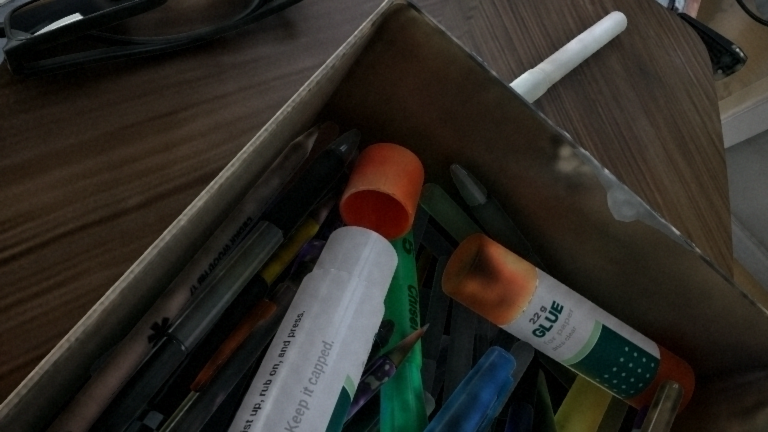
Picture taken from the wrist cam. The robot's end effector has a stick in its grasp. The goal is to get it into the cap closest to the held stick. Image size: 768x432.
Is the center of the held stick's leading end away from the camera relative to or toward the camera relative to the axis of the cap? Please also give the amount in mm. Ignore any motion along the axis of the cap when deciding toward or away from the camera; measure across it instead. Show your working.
Leading end at [362, 252], cap at [375, 215]
Gap along the axis ≈ 22.1 mm
Pushed straight in, it lands at [378, 204]
Its miss has a component of 10.7 px toward the camera
Scale that way ≈ 1.98 px/mm
Offset = 10.7 / 1.98 = 5.4 mm
Answer: toward, 5.4 mm
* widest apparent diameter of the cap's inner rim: 69 px
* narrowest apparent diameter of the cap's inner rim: 47 px
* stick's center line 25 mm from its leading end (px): [336, 313]
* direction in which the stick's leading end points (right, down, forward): [0.29, -0.68, 0.67]
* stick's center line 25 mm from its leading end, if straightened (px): [341, 315]
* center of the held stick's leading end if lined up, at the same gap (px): [359, 262]
